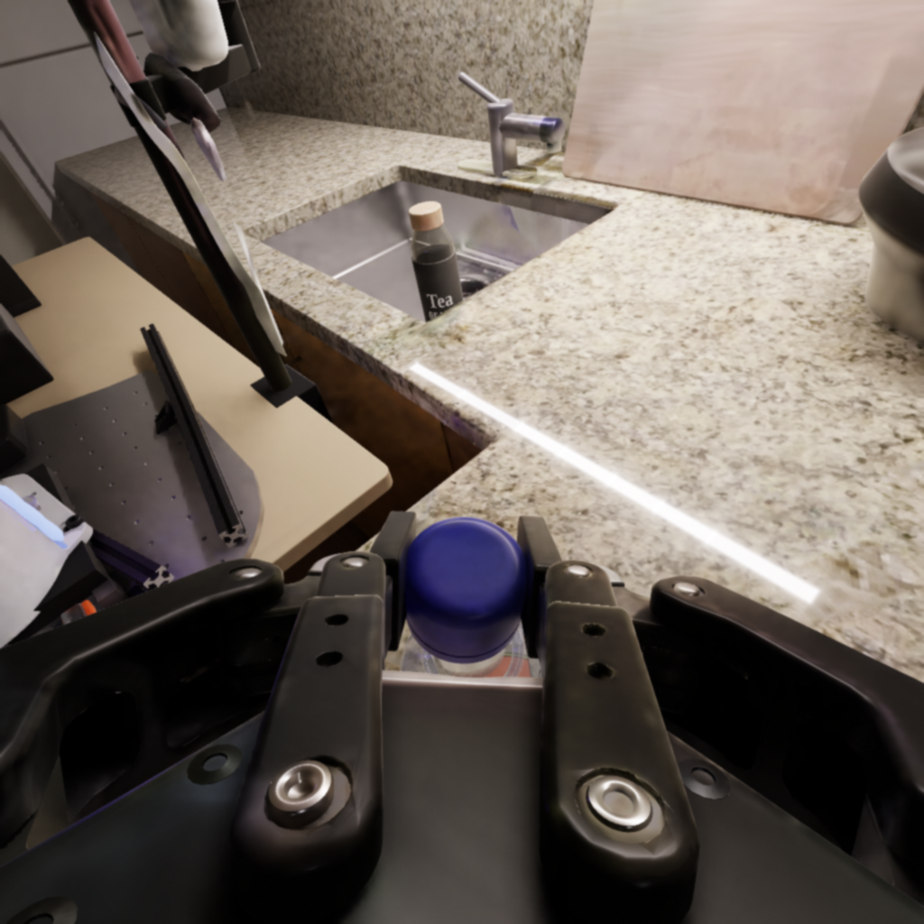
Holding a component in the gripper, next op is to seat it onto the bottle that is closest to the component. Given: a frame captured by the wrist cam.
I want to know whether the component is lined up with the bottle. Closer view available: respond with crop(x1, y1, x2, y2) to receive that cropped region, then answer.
crop(380, 540, 570, 730)
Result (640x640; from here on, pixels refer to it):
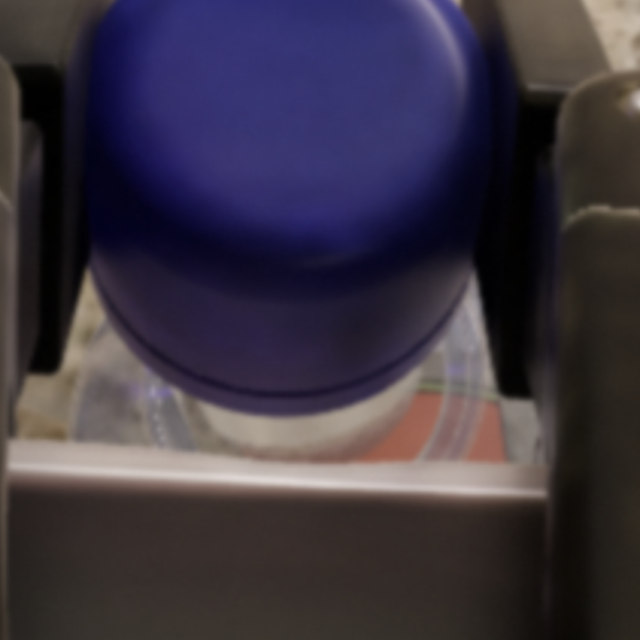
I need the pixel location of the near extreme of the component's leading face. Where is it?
x=337, y=412
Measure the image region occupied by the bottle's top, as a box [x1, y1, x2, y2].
[141, 149, 426, 422]
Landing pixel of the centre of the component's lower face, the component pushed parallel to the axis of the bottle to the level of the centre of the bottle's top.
x=303, y=300
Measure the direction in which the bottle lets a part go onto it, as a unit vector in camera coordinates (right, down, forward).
[0.15, 0.68, 0.71]
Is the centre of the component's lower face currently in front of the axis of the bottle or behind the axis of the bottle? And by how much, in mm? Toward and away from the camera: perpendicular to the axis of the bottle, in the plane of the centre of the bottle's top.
in front, 2.6 mm
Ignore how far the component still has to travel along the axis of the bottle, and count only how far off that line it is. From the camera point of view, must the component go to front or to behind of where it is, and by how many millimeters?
To behind, 2.6 mm
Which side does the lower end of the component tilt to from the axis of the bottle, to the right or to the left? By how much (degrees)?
left, 9.1°
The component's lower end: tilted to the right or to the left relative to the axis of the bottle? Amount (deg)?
left, 9.1°
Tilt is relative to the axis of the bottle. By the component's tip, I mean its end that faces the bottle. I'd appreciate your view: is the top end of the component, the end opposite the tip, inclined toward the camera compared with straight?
Yes
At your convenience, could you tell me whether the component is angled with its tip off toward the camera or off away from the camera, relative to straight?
Away
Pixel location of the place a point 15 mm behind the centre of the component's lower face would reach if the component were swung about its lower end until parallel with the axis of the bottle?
x=250, y=126
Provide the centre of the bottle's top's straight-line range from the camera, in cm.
15.4 cm
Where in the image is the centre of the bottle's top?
x=282, y=277
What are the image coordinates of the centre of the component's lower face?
x=280, y=223
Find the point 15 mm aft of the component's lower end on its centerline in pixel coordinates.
x=285, y=127
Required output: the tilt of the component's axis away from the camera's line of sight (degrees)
27.1°
